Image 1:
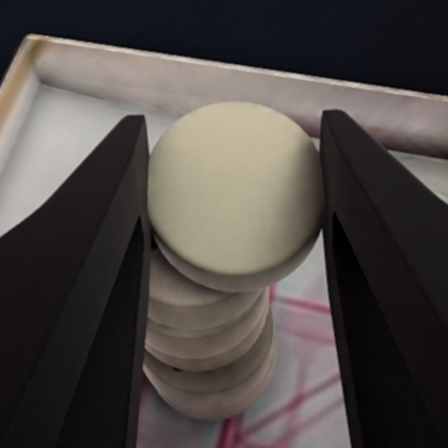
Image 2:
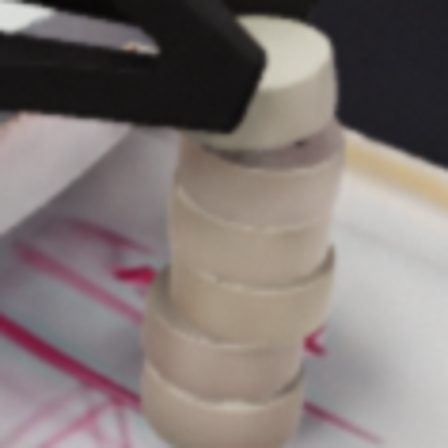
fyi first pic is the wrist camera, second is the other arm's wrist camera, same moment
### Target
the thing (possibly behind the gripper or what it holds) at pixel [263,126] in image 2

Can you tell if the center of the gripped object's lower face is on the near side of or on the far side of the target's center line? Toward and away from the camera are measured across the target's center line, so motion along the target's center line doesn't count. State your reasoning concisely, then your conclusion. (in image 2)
Image 2: lower end at (251, 113), target at (263, 126)
Image 1: lower end at (235, 206), target at (190, 226)
Let g be the gap along the axis, d the offset away from image 2's camera, and s the offset to the right in image 2
s ≈ -2.0 mm
In image 2 it looks 1.8 mm out along the axis: 0.87 g + 0.49 d = 1.8
In image 1 it looks 7.2 mm across the axis (right is positive): -0.98 d - 0.17 s = 7.2
Solving: g = 6.0 mm, d = -7.0 mm
Final answer: near side
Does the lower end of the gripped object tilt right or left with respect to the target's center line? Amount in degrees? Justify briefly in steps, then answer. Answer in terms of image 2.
Lower end at (251, 113)
10 mm back along its center line: (247, 53)
If it were straight, that would be at (257, 55)
The difference has a component of 10.2 px left
At about 6.43 px/mm, that's 10.2 / 6.43 = 1.6 mm
Its back end leans asin(1.6 / 10) = 9° that way, so its lower end points right
Final answer: right, 9°
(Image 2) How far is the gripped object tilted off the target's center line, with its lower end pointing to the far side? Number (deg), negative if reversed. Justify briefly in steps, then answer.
If it were straight, the gripped object would be seen about 61° from end-on
It's seen about 64° from end-on
Its back end leans 64 - 61 = 3° to the far side, so its lower end points to the near side
Final answer: -3
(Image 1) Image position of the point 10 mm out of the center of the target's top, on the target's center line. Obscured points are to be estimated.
(186, 194)
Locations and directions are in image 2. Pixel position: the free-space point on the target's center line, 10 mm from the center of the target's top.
(269, 69)
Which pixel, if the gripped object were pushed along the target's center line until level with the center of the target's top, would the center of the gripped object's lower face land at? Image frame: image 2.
(248, 147)
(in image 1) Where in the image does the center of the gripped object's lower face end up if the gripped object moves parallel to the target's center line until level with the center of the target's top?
(235, 225)
